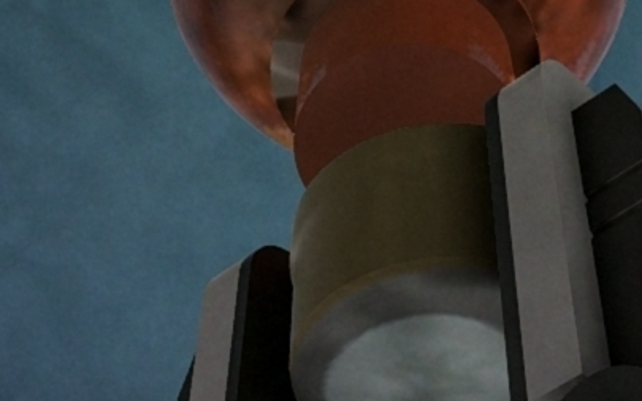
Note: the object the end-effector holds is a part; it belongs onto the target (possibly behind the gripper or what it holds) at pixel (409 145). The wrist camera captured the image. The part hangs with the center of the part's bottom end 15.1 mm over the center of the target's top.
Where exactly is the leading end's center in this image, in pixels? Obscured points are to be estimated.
(447, 235)
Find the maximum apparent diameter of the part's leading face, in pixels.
308 px
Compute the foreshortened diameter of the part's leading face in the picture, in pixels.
214 px
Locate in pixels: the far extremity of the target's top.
(416, 242)
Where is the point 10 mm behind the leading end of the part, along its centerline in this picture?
(449, 312)
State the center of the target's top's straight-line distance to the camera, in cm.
16.0 cm
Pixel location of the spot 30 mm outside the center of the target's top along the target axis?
(417, 316)
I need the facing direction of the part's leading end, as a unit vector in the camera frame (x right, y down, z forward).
[-0.07, -0.62, 0.78]
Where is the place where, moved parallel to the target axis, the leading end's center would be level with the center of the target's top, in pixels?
(441, 157)
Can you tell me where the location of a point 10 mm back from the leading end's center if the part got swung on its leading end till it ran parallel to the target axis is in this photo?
(452, 296)
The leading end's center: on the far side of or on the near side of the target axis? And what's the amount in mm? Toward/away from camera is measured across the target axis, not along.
Far side, 2 mm
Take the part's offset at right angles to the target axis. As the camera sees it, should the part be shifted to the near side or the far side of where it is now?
the near side
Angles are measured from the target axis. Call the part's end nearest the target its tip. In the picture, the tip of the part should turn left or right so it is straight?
left
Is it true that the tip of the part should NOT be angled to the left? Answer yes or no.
no
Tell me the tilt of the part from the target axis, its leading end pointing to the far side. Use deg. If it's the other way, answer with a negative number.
-12
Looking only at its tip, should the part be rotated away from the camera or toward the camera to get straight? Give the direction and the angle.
Away from the camera, 12°
